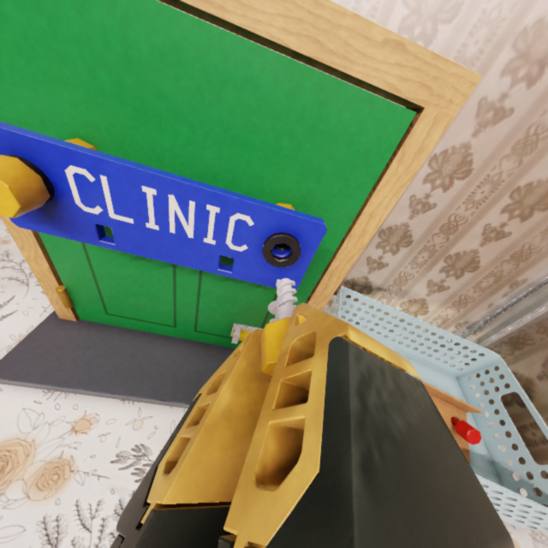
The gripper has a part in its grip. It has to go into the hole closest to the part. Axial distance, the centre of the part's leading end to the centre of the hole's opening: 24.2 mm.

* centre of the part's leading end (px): [285, 281]
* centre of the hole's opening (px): [281, 252]
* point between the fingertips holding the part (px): [283, 322]
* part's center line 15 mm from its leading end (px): [287, 305]
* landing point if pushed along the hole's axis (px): [285, 255]

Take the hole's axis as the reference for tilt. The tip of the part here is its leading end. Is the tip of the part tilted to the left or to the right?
The tip is tilted to the left.

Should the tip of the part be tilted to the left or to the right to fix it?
The tip should be tilted to the right.

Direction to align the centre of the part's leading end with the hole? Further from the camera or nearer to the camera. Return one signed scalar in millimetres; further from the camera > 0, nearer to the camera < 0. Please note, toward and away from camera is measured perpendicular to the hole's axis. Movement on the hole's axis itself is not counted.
-2.4

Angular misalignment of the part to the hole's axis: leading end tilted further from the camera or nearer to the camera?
nearer
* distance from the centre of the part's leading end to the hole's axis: 3.3 mm
